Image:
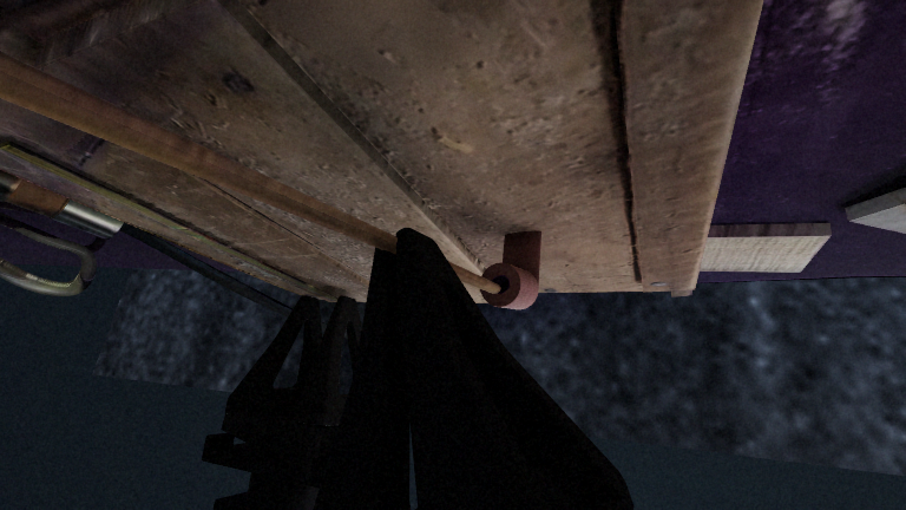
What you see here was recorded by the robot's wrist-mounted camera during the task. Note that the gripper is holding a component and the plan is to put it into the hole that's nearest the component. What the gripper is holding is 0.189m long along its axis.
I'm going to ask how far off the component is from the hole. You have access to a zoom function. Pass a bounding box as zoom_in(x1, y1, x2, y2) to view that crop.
zoom_in(430, 240, 550, 360)
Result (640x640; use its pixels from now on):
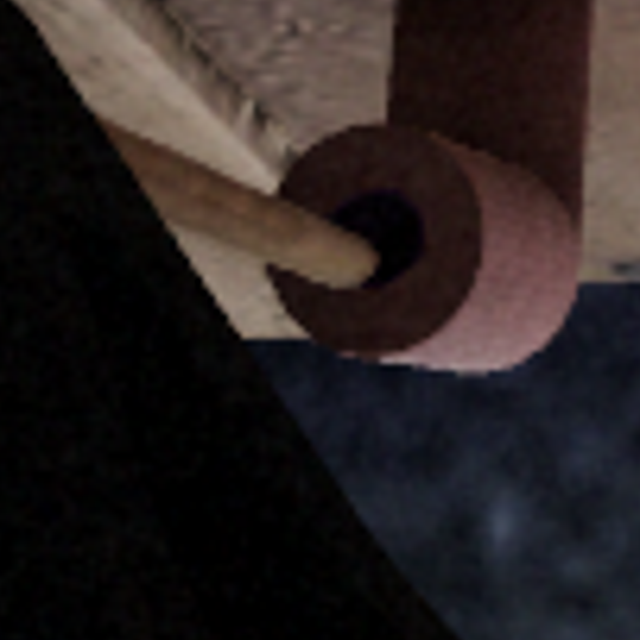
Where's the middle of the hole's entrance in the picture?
(371, 238)
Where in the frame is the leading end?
(349, 263)
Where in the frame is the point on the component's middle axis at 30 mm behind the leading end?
(166, 185)
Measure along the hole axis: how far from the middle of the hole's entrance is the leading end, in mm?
1.0 mm
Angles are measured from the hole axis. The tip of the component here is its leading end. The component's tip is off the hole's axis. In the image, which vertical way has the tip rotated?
Down
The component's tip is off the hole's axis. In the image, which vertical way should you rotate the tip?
Up
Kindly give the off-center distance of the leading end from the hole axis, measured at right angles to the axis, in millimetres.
2.1 mm
